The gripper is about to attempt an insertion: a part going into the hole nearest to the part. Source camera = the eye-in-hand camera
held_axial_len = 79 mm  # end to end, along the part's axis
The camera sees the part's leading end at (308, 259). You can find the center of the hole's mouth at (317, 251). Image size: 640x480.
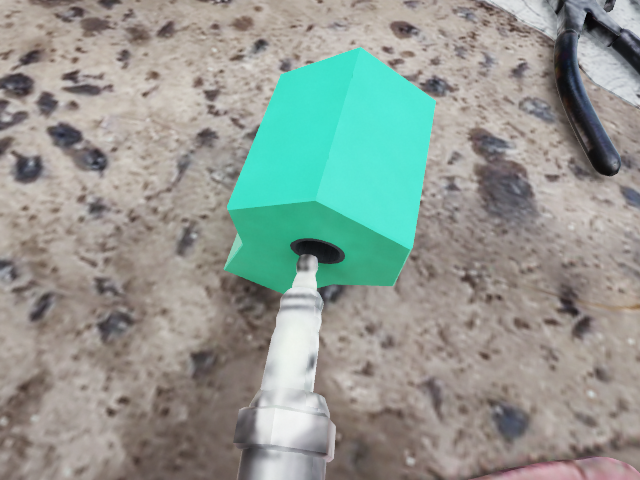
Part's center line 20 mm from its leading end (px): (296, 330)
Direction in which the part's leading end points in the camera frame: [0.12, -0.83, 0.55]
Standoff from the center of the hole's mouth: 3 mm
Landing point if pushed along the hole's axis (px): (310, 250)
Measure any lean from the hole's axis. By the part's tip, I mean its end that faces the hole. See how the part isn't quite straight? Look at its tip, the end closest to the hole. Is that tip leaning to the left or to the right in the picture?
Left
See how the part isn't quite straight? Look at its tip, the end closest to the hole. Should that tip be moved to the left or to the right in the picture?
Right
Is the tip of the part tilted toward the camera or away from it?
away
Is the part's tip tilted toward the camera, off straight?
No.
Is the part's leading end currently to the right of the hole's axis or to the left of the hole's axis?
Left
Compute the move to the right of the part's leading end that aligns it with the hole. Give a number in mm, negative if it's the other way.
+2
